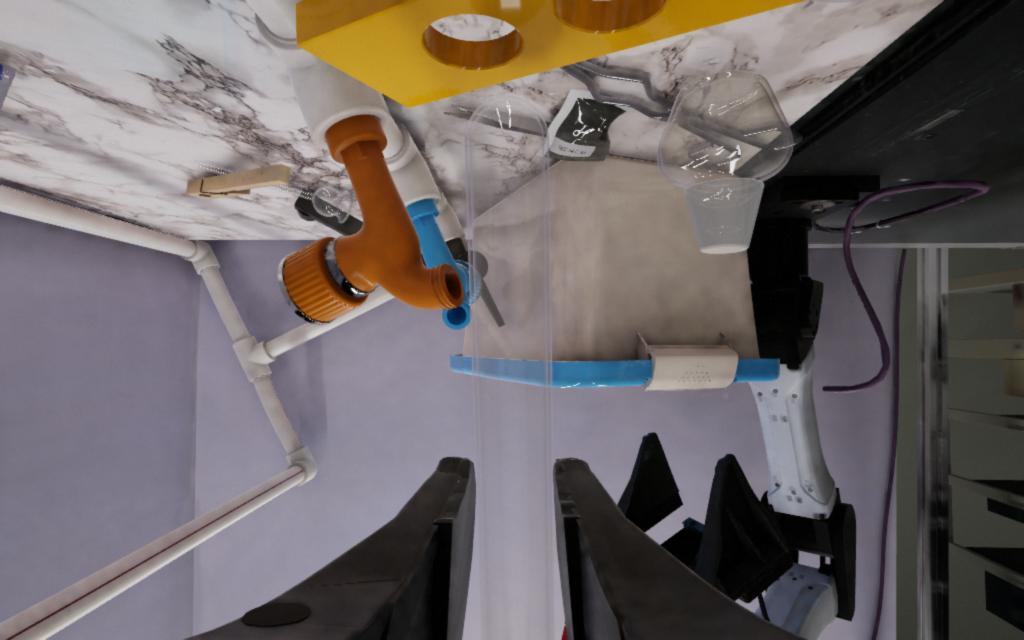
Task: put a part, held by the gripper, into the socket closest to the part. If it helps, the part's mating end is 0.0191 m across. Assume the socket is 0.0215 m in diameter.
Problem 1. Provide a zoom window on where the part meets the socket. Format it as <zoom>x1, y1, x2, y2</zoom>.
<zoom>360, 0, 770, 410</zoom>
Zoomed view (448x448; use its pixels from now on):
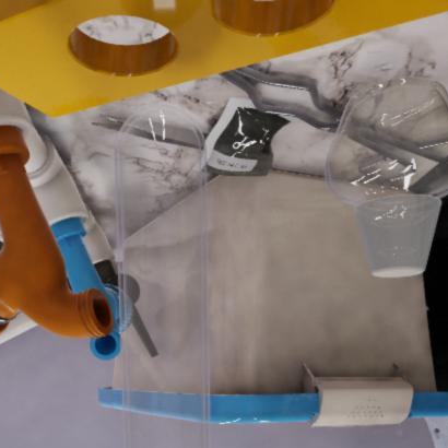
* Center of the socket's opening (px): (123, 48)
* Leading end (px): (159, 105)
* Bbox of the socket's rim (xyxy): [68, 16, 176, 74]
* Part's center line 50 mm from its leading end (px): (164, 341)
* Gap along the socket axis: 9.6 mm
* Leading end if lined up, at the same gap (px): (123, 94)
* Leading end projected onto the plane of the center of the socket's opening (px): (159, 61)
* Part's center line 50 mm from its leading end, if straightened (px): (159, 343)

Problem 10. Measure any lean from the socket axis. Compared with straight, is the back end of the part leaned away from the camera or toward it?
Away from the camera

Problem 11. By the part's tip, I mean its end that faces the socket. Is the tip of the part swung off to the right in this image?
No.

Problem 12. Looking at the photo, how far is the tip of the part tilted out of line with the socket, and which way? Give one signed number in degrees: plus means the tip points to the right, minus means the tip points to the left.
-2°

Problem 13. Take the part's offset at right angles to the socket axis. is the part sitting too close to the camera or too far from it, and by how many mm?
too far from the camera, 4.7 mm

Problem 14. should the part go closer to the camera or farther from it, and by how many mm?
closer to the camera, 4.7 mm
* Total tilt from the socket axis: 11°
